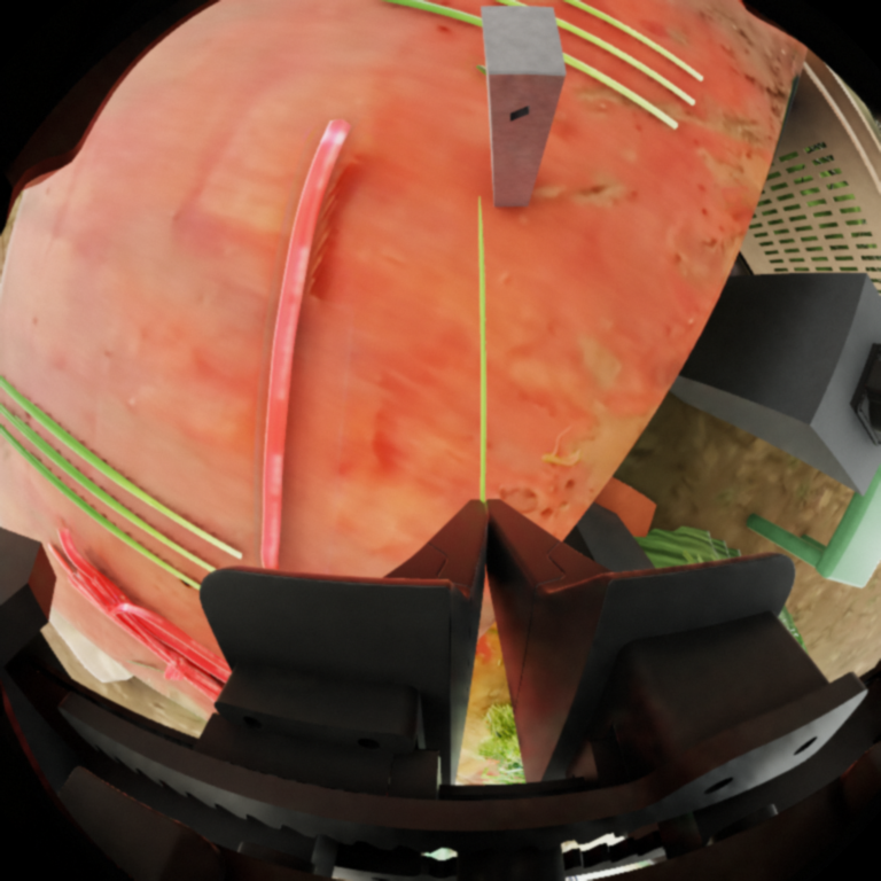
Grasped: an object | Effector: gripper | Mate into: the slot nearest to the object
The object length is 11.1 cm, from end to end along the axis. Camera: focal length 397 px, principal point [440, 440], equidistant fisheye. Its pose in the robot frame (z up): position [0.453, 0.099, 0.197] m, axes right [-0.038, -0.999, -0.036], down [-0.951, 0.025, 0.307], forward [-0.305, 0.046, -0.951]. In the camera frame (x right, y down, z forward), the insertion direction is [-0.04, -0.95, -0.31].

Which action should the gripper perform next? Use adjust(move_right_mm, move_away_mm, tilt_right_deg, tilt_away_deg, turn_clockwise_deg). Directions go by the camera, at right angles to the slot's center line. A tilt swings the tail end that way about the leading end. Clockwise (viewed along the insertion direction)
adjust(12.0, -6.0, 0, 8, 0)
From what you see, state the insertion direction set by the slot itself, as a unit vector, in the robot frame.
[1.00, 0.00, 0.00]
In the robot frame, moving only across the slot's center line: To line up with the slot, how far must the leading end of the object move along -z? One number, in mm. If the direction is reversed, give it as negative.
-7
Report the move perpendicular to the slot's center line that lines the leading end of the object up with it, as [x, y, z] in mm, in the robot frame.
[0.0, -11.1, 7.5]
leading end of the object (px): [479, 196]
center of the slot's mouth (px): [519, 113]
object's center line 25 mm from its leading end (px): [482, 283]
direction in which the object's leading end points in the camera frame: [-0.01, -0.98, -0.18]
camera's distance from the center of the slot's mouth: 11.5 cm
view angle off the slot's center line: 61.0°
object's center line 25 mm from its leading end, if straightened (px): [483, 285]
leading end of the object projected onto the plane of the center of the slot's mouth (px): [475, 124]
